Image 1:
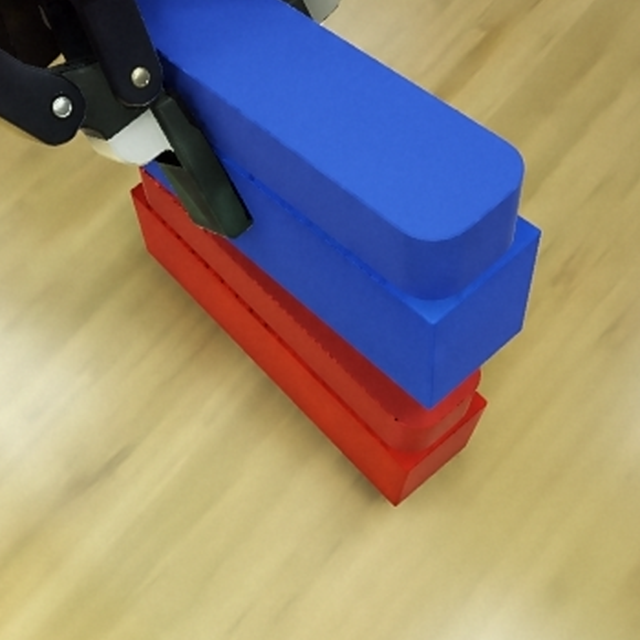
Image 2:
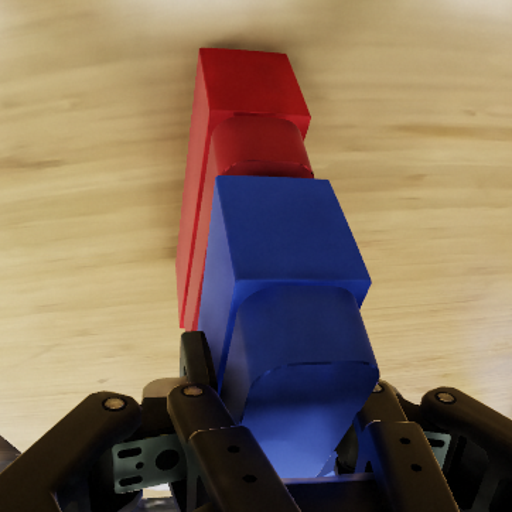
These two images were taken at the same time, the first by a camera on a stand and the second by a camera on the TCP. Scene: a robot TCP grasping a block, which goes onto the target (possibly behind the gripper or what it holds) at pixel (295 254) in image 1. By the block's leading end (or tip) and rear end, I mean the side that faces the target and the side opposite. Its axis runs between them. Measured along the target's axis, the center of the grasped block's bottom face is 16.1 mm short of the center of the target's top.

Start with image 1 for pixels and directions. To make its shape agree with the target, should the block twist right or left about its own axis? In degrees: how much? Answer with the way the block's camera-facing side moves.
Left, 1 degree
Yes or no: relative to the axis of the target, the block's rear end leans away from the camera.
Yes
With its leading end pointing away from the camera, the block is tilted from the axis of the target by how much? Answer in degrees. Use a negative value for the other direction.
-6
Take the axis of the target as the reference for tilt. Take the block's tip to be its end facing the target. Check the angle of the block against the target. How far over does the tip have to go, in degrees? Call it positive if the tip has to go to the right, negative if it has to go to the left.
-5°
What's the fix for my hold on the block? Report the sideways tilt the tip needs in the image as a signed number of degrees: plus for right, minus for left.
-5°
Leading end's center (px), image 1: (294, 224)
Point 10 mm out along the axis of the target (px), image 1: (295, 236)
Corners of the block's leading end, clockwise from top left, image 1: (112, 142), (192, 82), (524, 328), (429, 411)
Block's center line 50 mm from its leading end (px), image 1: (271, 85)
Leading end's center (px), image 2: (242, 327)
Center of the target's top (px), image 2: (237, 289)
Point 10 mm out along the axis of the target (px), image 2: (240, 312)
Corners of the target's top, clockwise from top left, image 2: (220, 158), (323, 164), (246, 365), (184, 366)
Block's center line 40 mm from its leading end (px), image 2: (259, 430)
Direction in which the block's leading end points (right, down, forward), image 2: [-0.06, -0.80, 0.60]
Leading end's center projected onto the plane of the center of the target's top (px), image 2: (237, 289)
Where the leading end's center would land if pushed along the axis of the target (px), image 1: (294, 254)
